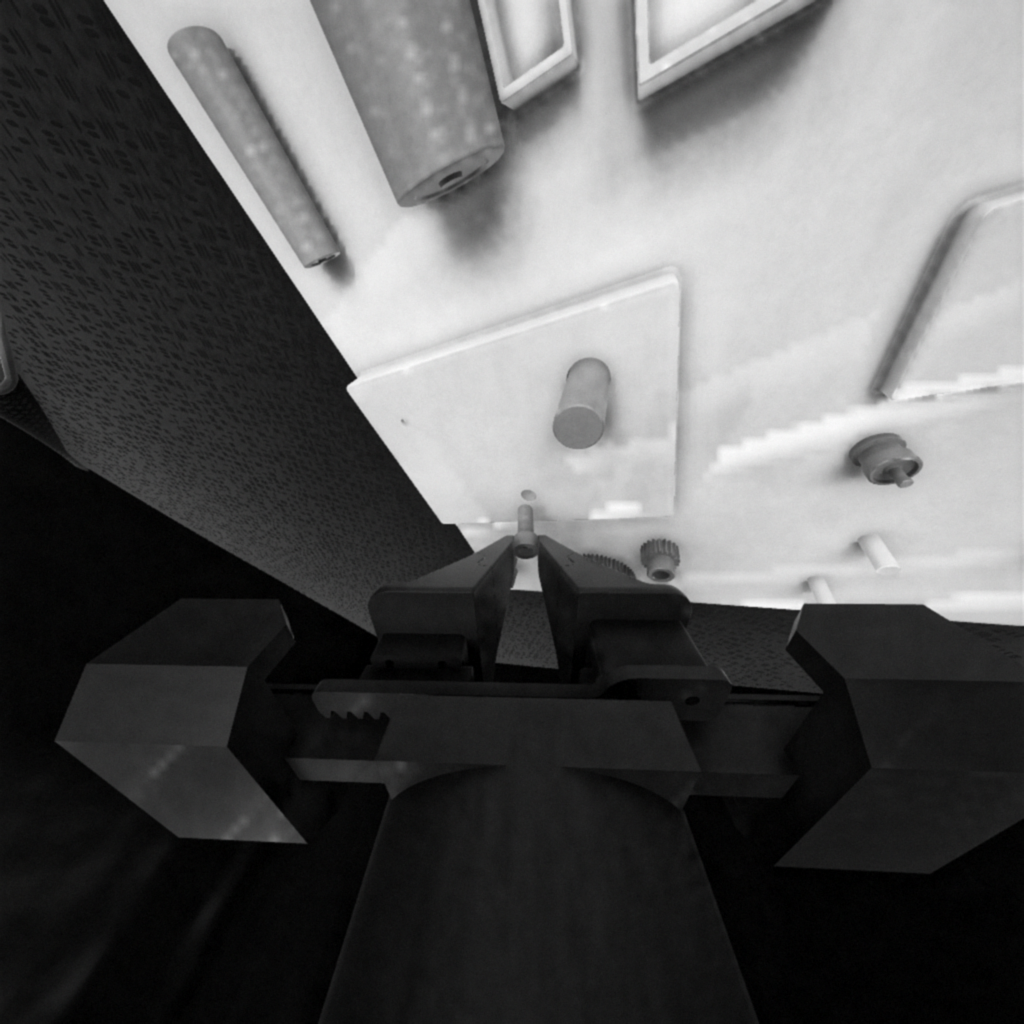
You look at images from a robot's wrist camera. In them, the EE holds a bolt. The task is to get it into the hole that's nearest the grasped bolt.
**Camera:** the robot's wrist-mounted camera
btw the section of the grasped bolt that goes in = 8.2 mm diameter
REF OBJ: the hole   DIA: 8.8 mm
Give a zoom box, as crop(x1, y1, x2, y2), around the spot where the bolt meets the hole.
crop(460, 470, 560, 570)
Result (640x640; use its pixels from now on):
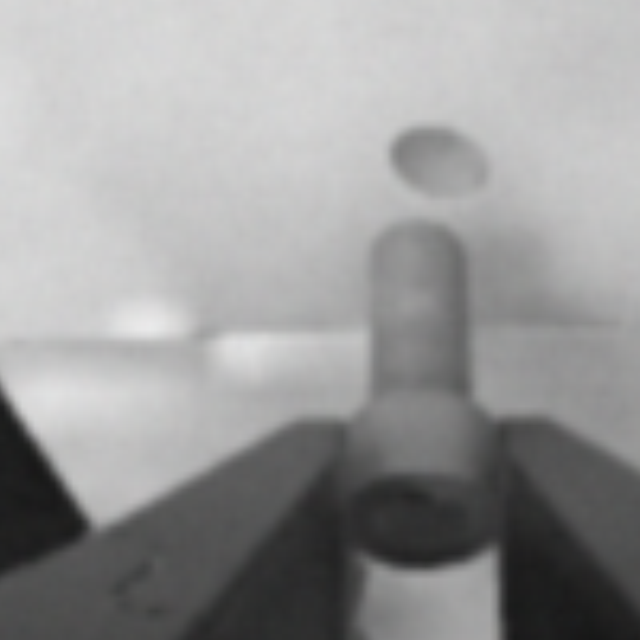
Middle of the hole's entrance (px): (439, 164)
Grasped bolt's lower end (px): (417, 253)
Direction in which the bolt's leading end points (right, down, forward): [0.02, -0.73, 0.69]
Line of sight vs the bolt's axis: 46.2°
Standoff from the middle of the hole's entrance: 12.9 mm
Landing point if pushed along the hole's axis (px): (451, 150)
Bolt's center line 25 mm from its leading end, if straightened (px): (342, 484)
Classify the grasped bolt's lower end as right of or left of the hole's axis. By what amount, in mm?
Right, 0.6 mm
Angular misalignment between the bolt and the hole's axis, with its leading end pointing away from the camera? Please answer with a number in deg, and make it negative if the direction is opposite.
4.1
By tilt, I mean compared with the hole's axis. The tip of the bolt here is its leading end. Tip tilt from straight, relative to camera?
4.1° away from the camera.
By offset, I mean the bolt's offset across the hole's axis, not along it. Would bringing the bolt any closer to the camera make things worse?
Yes
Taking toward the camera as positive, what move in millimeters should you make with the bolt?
-2.2 mm
